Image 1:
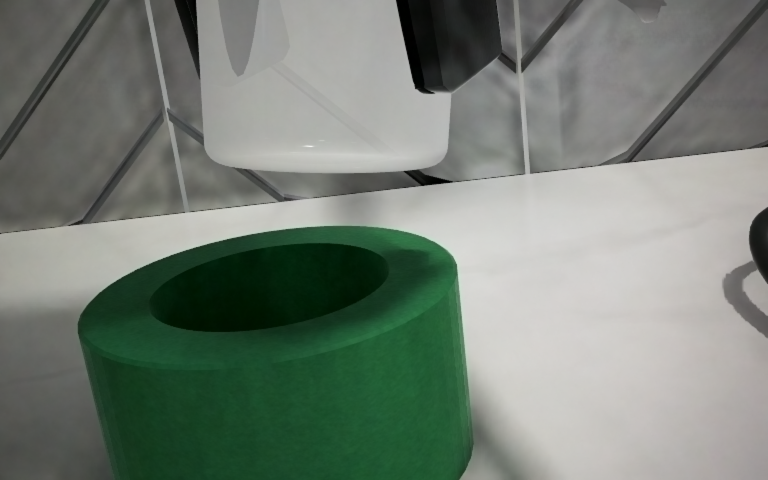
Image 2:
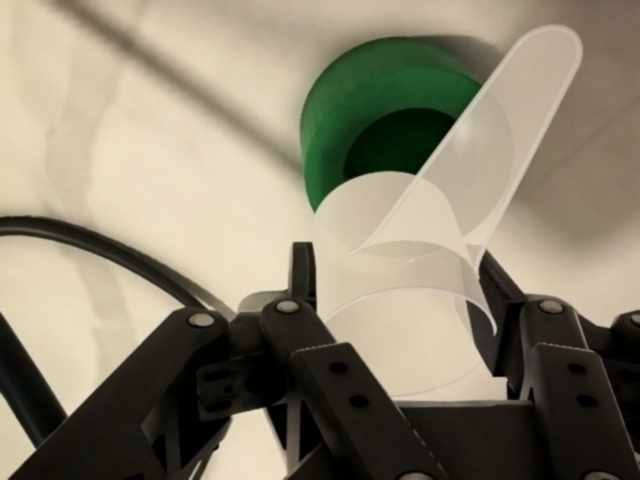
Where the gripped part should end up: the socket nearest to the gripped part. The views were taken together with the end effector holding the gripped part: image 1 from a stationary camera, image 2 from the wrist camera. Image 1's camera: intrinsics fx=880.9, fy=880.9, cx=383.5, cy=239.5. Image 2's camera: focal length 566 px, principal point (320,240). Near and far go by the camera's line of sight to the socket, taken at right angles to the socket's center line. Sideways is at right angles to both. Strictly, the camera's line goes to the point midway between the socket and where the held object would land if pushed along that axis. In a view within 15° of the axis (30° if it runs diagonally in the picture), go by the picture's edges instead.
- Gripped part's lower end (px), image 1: (326,162)
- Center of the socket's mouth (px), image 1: (270,282)
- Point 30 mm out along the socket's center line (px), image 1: (245,130)
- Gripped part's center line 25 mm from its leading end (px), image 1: (327,23)
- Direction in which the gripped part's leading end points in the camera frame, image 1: [-0.02, 0.98, 0.18]
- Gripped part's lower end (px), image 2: (380,222)
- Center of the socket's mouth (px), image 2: (409,172)
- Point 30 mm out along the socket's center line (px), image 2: (430,218)
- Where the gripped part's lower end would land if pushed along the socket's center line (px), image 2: (369,188)
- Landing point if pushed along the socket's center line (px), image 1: (343,279)

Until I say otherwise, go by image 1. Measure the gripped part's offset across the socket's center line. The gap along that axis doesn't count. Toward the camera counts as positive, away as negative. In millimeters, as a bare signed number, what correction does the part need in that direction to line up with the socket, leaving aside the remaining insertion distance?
-4.8

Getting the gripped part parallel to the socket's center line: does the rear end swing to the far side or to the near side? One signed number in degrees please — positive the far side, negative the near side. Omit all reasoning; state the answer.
-6.6

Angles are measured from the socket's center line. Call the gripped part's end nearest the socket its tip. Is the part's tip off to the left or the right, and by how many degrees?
The left, 8.4°

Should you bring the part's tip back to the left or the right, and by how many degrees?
The right, 8.4°
